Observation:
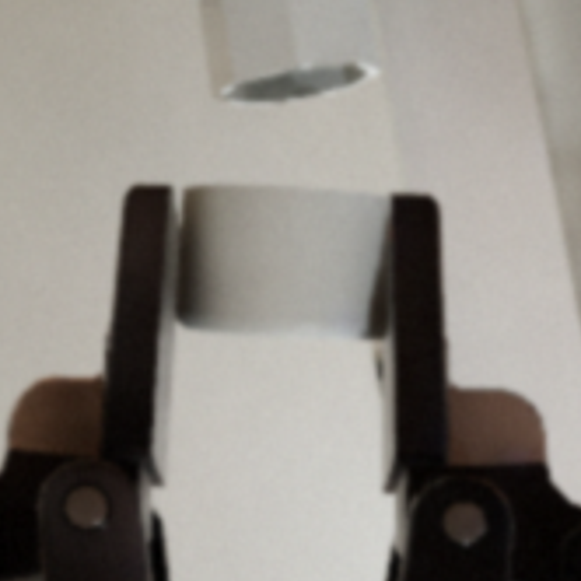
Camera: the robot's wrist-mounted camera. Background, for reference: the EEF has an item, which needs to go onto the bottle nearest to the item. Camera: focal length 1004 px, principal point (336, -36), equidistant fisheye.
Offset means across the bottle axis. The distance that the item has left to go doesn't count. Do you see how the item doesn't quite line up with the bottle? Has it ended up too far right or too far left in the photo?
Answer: It's ended up too far left.
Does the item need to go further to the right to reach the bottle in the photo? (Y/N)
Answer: Y
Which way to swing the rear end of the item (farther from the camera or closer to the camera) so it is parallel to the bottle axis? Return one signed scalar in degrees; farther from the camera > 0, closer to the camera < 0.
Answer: 1
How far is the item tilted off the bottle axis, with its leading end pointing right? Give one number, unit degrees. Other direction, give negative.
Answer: 12
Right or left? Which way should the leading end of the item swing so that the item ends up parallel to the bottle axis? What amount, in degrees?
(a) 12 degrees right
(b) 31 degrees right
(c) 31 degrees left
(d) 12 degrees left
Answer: d
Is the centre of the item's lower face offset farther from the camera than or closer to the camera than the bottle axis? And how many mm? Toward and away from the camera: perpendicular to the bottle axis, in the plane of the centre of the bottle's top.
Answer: Can't tell exactly from this view: somewhere between 5 mm closer and 6 mm farther. I'd look again from closer, or from another side.
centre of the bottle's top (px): (298, 85)
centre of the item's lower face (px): (290, 198)
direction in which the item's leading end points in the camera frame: [0.04, -0.94, 0.33]
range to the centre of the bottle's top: 14.5 cm
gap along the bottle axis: 16 mm
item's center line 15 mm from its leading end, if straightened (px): (307, 304)
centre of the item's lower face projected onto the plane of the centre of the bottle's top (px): (273, 86)
